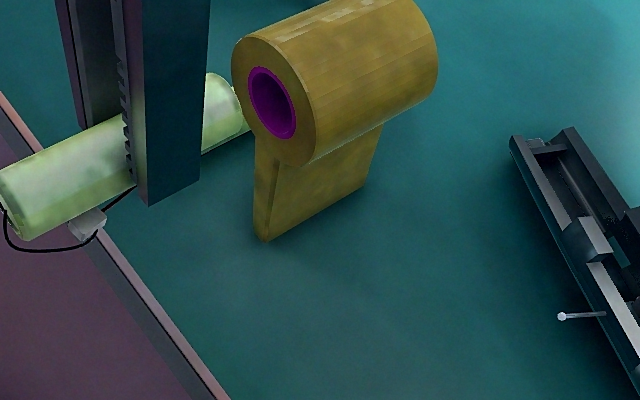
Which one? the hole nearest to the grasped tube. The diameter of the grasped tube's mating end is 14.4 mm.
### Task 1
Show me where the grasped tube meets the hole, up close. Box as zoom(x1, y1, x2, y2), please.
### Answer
zoom(20, 0, 380, 360)
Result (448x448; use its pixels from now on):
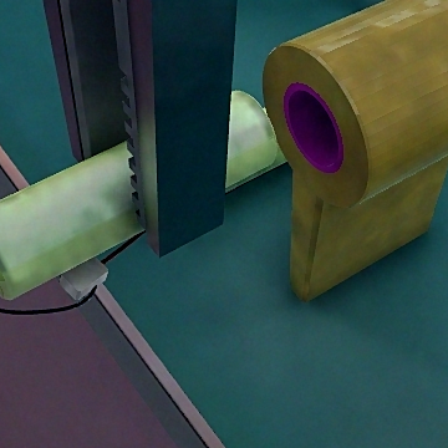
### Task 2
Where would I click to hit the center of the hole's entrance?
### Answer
[312, 129]
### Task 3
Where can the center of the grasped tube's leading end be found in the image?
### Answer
[257, 125]
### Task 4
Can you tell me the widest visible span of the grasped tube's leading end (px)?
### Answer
82
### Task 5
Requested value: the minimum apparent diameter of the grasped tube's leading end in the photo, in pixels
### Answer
33
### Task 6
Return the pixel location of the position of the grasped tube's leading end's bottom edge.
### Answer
[275, 162]
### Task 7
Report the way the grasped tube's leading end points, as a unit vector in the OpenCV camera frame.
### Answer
[0.76, -0.46, 0.45]
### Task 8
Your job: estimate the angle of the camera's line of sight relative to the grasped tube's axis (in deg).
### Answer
66
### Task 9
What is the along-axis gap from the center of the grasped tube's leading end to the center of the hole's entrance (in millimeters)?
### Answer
10.5
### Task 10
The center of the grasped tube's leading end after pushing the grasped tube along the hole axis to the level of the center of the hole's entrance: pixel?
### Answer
[303, 104]
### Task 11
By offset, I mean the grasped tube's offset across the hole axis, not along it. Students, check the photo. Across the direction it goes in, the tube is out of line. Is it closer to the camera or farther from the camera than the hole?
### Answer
Closer
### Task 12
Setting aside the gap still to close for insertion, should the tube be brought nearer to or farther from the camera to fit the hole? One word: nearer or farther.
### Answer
farther
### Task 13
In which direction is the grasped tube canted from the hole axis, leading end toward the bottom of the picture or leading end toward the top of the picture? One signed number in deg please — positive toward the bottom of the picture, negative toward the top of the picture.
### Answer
-1
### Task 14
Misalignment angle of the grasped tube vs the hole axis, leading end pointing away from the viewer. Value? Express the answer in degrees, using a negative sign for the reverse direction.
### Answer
-1
